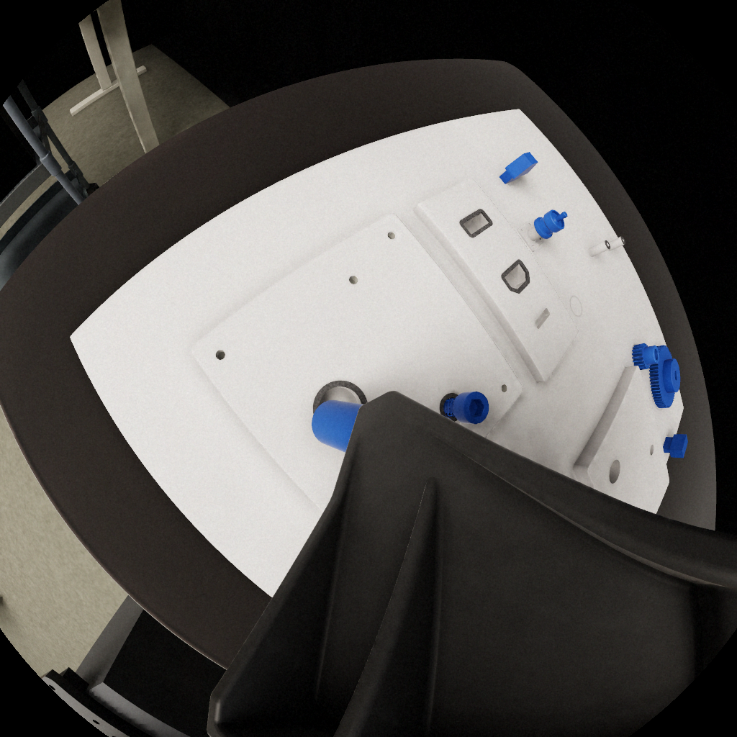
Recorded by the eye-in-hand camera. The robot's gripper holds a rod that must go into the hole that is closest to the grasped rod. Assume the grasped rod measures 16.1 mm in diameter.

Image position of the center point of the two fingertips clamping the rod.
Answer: [399, 414]
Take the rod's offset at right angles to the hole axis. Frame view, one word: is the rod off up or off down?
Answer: down
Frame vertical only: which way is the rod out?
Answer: Toward the bottom
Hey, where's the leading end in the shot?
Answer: [331, 422]
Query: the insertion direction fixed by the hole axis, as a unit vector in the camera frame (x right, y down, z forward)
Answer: [-0.27, 0.10, 0.96]
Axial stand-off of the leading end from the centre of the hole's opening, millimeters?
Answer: Hard to tell from nearly end-on: probably 0 to 12 mm. A side view would help.
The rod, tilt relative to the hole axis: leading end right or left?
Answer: left
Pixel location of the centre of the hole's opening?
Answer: [341, 408]
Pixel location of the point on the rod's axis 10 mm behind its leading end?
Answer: [346, 426]
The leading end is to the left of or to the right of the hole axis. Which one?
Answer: left
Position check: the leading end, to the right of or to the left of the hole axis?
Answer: left
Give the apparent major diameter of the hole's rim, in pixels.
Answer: 44 px
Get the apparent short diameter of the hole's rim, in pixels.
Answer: 43 px
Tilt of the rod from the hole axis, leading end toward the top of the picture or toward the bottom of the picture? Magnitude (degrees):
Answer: up, 4 degrees
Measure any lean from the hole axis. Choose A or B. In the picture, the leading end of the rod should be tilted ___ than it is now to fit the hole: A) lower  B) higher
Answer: A
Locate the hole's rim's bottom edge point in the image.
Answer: [341, 430]
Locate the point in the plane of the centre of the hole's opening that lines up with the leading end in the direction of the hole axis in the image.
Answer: [327, 420]
